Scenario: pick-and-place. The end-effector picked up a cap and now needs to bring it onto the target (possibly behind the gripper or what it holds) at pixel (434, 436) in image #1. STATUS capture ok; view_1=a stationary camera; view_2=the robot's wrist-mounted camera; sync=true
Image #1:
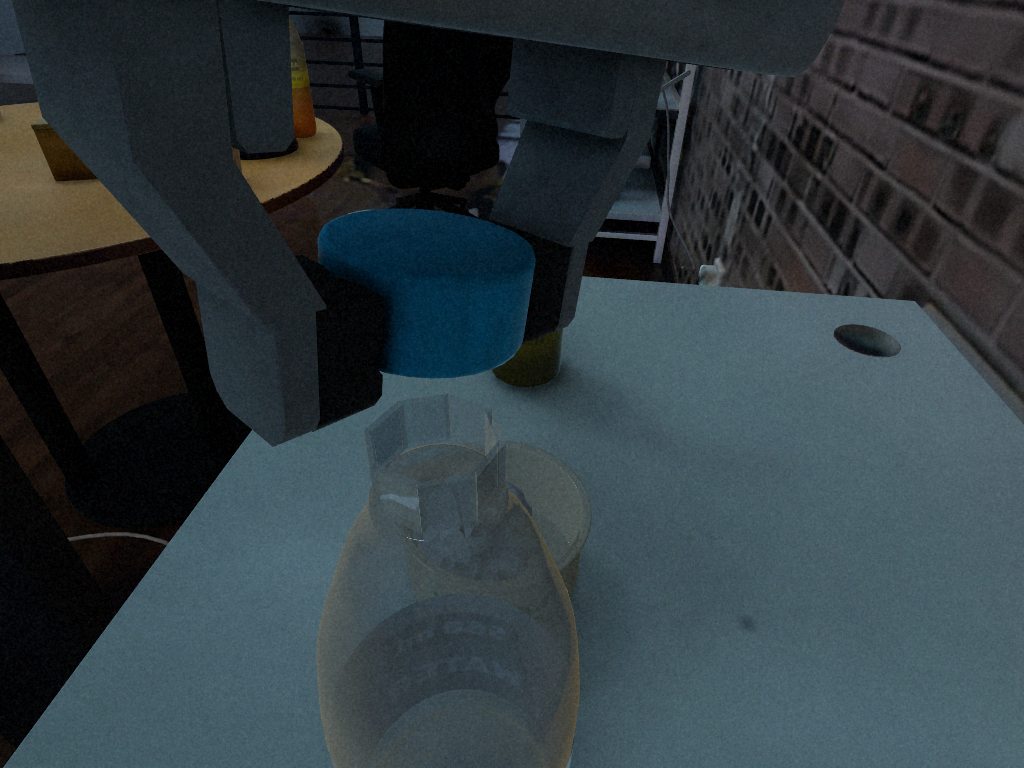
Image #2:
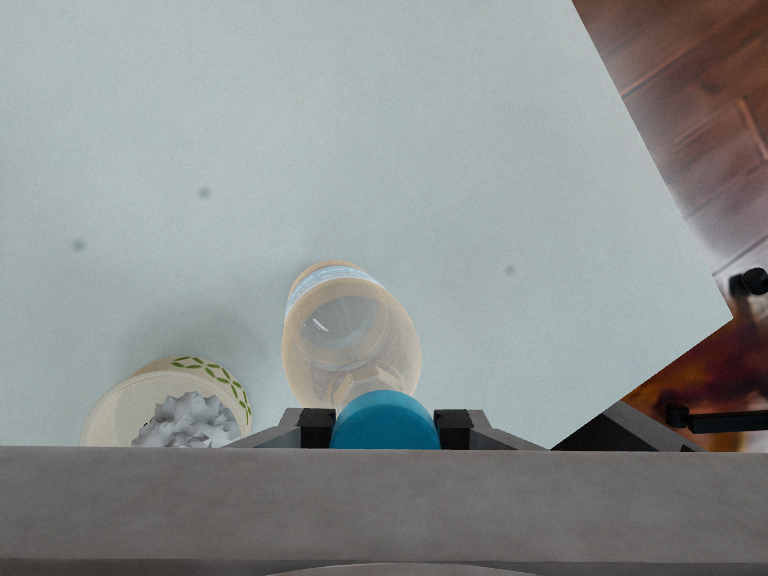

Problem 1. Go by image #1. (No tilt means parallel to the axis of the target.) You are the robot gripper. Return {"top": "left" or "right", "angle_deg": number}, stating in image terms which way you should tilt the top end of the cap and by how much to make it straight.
{"top": "left", "angle_deg": 7}
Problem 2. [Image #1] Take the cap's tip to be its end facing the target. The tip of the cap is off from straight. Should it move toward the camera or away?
away
